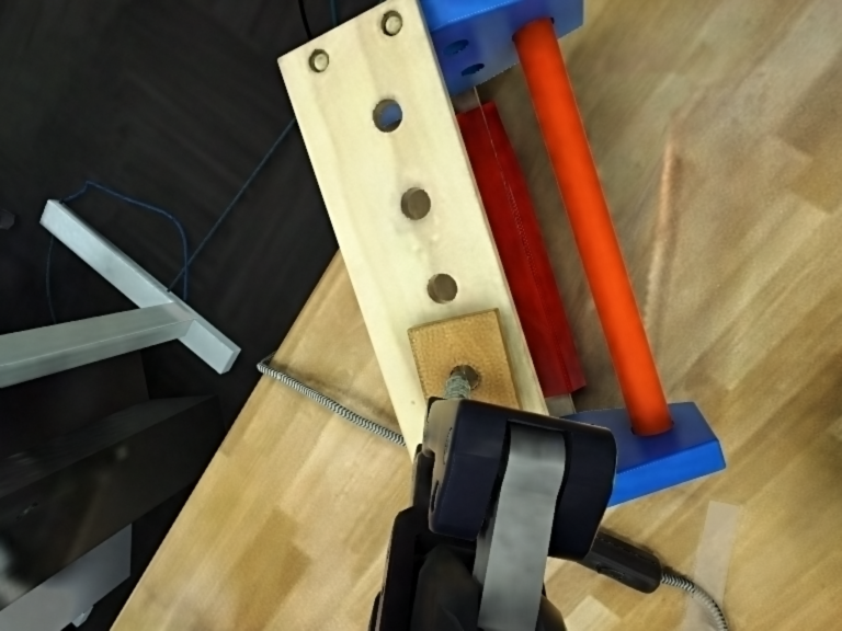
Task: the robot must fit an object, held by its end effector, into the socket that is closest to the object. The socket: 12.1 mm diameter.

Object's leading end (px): [458, 378]
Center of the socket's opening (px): [464, 378]
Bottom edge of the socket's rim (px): [463, 391]
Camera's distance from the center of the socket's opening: 23.4 cm
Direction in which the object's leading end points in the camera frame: [0.13, -0.39, 0.91]
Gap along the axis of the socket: 2.4 mm
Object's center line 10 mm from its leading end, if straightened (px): [453, 384]
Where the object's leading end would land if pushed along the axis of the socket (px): [459, 376]
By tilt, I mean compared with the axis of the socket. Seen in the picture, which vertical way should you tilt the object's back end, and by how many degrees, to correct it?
Up, 13°
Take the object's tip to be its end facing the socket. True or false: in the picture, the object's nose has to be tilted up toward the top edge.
False
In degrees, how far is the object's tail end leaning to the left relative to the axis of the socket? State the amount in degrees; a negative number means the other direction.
-9
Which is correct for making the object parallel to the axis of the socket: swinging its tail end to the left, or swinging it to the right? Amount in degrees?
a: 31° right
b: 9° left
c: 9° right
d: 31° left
b
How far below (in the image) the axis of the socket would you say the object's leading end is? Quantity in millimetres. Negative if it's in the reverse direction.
-0.8
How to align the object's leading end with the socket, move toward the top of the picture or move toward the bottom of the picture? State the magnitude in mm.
Down, 0.8 mm
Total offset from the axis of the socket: 2.1 mm
